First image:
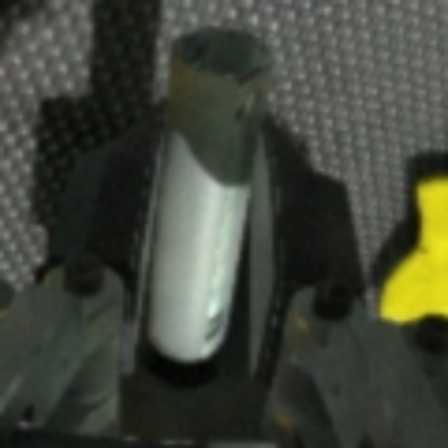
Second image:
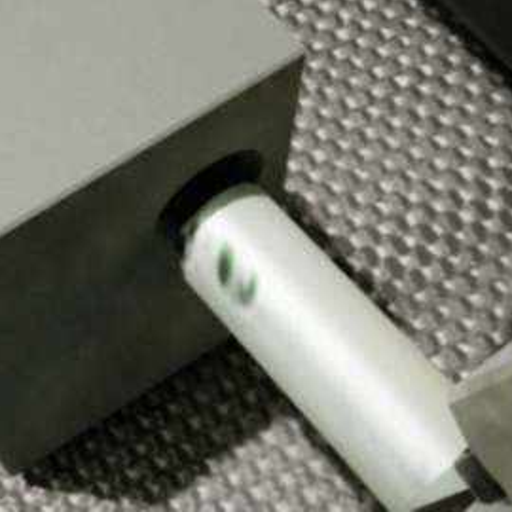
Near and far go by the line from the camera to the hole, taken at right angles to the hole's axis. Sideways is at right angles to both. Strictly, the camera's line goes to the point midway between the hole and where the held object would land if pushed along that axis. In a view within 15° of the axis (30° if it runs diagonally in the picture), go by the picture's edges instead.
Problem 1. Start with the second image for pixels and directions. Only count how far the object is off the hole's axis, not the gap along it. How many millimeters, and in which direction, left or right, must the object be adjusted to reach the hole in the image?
2.2 mm, right

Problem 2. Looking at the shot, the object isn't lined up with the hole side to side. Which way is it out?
Left

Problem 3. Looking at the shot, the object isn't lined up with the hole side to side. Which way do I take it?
Right

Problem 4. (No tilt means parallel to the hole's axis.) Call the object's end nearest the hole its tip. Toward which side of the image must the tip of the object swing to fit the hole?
Right

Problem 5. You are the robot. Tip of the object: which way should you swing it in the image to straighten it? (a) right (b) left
a

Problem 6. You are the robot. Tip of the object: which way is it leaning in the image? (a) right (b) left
b

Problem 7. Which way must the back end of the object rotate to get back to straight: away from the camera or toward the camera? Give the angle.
Toward the camera, 3°

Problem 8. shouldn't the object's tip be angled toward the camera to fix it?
no

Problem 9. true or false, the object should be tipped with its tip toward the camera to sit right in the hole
false

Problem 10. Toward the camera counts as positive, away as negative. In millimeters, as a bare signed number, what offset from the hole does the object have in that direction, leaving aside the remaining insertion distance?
-4.5

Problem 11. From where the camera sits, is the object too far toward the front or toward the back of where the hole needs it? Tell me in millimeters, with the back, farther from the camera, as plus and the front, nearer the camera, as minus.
+4.5 mm

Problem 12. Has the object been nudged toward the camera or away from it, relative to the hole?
Away from it
